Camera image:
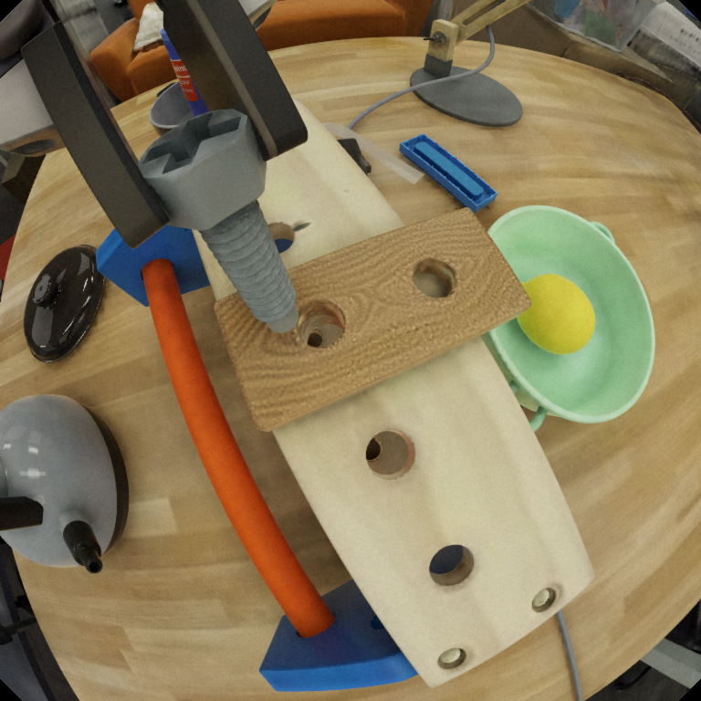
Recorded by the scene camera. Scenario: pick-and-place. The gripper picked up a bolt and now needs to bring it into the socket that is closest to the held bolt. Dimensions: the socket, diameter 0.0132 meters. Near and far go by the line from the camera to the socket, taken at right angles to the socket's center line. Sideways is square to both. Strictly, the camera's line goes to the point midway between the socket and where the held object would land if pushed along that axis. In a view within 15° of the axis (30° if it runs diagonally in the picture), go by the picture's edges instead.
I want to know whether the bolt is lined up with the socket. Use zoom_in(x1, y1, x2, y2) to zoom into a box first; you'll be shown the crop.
zoom_in(200, 200, 390, 390)
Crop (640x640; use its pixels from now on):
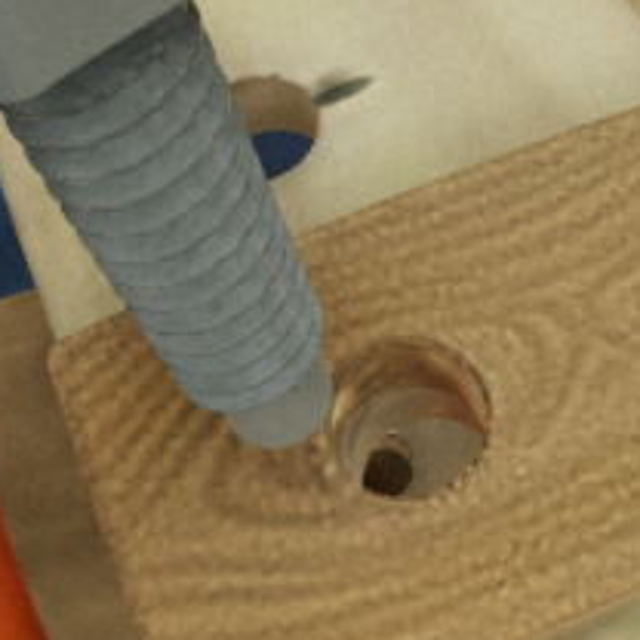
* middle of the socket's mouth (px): (404, 416)
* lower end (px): (281, 402)
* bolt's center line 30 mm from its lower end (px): (136, 135)
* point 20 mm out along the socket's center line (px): (377, 308)
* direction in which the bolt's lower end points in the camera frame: [0.09, 0.40, 0.91]
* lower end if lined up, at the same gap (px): (396, 387)
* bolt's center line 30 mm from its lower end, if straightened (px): (175, 195)
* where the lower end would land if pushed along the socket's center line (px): (295, 430)

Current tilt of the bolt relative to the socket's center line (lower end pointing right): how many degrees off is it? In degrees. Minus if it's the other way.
+2

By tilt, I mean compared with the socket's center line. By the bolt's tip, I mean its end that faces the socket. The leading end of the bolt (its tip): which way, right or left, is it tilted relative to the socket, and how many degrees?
Right, 2°

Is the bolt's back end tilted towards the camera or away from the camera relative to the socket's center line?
away
